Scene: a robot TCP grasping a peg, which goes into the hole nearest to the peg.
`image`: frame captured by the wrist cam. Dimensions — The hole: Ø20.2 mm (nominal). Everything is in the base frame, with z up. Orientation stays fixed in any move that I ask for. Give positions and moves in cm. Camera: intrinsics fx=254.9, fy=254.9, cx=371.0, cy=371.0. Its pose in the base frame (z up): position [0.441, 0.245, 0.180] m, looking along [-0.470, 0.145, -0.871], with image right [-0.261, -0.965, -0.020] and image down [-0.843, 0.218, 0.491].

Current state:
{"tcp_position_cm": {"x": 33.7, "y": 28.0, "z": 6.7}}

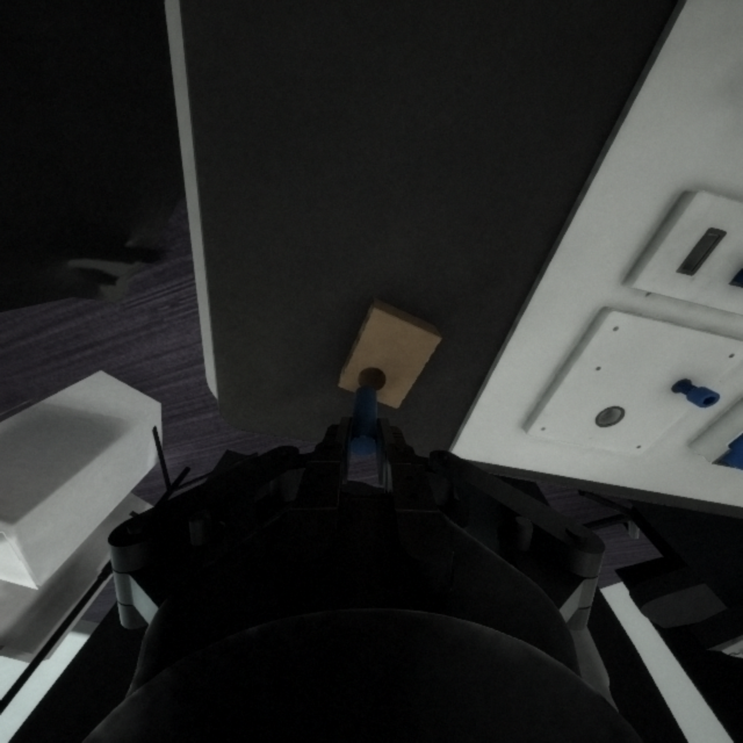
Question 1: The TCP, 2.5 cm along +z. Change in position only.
{"x": 0.0, "y": 0.0, "z": 2.5}
